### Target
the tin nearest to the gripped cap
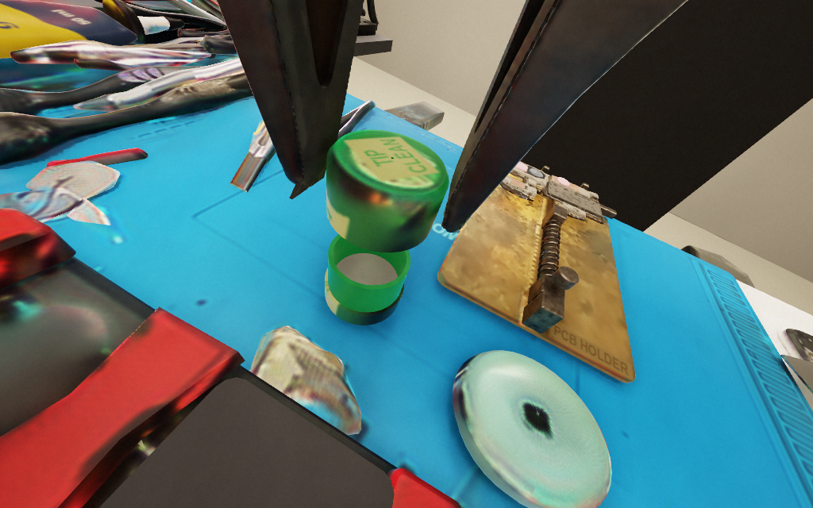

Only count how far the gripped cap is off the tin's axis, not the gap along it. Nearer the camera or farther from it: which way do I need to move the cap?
Nearer the camera.
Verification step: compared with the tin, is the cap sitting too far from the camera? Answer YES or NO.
YES
